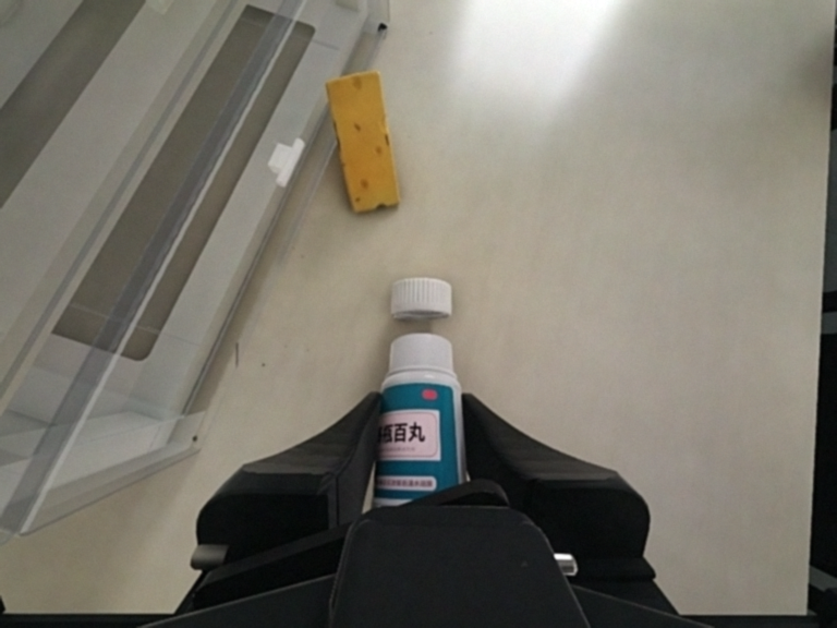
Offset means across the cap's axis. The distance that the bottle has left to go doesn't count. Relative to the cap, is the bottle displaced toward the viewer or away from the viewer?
Toward the viewer
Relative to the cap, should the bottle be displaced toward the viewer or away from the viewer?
Away from the viewer
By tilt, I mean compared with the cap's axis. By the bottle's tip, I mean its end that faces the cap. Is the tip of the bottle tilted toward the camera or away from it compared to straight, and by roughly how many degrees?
Away from the camera, 23°
